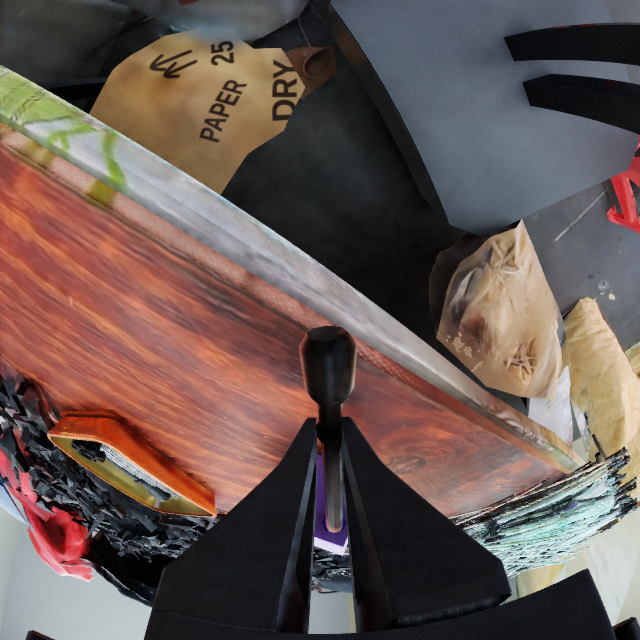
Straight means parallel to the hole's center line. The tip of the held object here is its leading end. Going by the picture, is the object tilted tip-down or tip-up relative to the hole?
tip-down
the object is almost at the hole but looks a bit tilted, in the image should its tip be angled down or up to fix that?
its tip should be angled up.
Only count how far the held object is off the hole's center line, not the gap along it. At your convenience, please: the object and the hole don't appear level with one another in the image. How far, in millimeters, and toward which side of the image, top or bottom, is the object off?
Toward the bottom, 2.9 mm
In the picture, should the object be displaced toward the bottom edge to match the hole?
No
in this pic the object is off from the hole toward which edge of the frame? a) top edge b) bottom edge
b
